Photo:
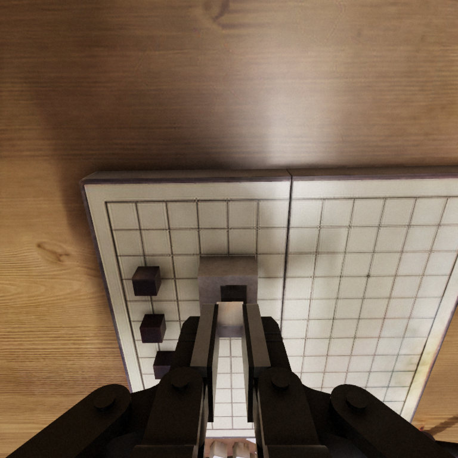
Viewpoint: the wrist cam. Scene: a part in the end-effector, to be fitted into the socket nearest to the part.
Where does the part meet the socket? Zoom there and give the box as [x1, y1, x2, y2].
[180, 260, 280, 360]
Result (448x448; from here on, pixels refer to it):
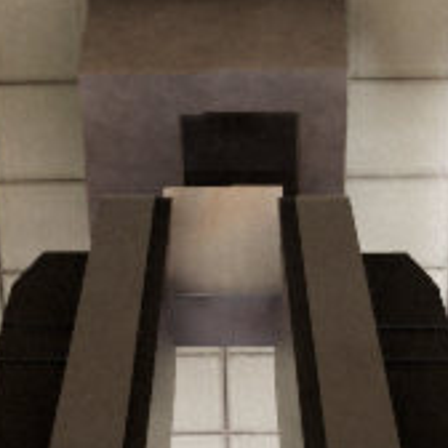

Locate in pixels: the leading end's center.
[224, 215]

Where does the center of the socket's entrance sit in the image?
[239, 161]

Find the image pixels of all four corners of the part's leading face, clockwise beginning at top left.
[163, 186], [282, 184], [282, 242], [170, 243]

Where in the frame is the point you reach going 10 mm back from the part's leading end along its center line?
[224, 315]

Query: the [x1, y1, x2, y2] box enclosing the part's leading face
[163, 184, 282, 243]

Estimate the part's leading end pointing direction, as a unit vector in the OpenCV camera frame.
[0.01, -0.71, 0.70]

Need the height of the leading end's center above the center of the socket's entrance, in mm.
7.7 mm

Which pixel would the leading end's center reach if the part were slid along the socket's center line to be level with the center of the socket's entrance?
[224, 164]

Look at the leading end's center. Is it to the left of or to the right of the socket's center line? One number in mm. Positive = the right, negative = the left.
-1.5

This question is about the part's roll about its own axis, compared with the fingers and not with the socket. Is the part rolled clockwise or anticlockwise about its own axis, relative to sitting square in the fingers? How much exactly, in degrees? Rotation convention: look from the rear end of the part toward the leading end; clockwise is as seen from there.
Anticlockwise, 2°

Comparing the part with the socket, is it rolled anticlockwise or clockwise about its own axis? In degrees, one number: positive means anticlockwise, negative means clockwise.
1

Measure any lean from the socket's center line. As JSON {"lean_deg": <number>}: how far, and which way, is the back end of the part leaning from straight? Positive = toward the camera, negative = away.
{"lean_deg": -21}
